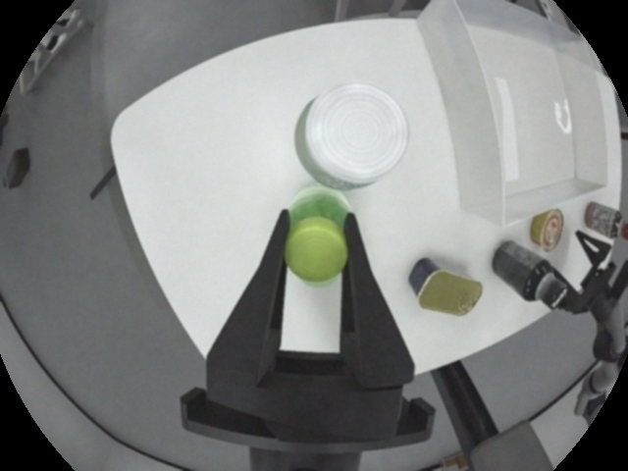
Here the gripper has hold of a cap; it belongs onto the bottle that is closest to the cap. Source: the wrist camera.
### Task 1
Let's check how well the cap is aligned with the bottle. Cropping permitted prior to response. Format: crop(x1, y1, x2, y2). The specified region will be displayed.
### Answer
crop(210, 160, 390, 340)
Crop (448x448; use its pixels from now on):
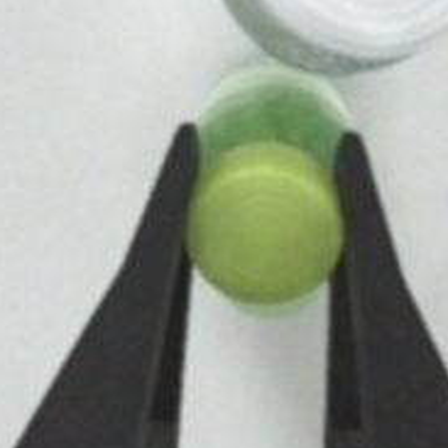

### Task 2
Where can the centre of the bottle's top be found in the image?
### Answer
(270,271)

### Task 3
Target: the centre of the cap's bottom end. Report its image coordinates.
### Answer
(264,214)

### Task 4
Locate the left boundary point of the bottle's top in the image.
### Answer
(213,270)

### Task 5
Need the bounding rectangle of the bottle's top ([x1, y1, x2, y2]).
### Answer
[213, 218, 327, 319]

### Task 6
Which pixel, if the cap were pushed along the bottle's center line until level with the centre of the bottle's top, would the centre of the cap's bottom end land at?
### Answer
(265,201)

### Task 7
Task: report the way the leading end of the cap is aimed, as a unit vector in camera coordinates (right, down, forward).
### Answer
[0.03, -0.34, 0.94]

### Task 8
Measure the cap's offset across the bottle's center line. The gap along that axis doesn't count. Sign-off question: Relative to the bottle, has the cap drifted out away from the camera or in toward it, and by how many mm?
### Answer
In toward the camera, 17 mm

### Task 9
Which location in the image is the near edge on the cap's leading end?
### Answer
(264,141)
